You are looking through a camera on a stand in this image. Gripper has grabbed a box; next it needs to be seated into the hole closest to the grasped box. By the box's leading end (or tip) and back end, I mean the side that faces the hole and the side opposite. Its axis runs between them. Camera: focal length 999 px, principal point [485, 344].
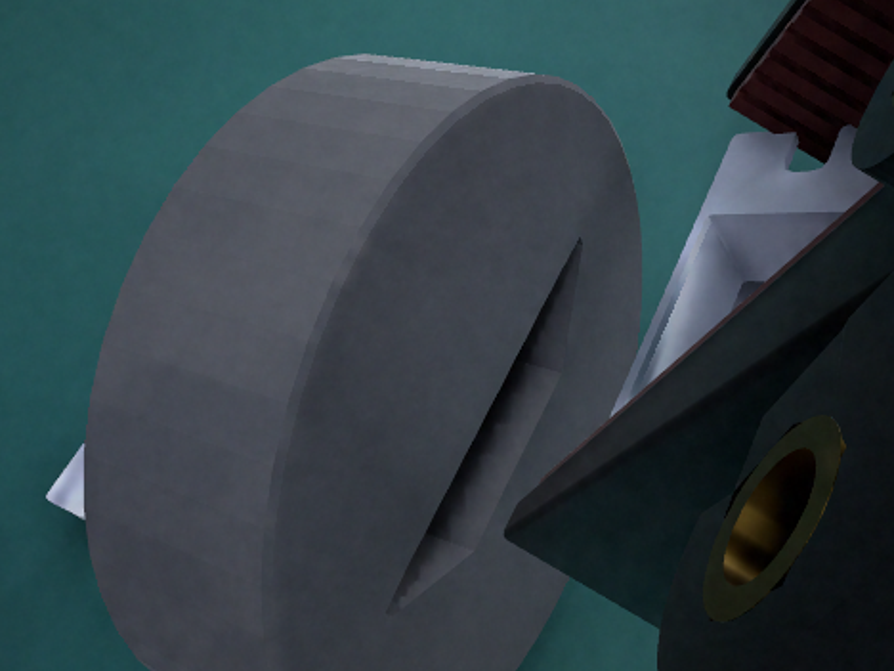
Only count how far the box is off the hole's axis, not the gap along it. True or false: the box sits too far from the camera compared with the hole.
False
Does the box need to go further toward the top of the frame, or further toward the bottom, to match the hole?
Further toward the bottom
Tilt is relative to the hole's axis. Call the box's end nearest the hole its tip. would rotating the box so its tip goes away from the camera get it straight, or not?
no
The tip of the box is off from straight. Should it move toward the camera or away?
toward
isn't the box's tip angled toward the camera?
no
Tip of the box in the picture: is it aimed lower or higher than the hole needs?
lower
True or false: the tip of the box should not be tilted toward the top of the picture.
False
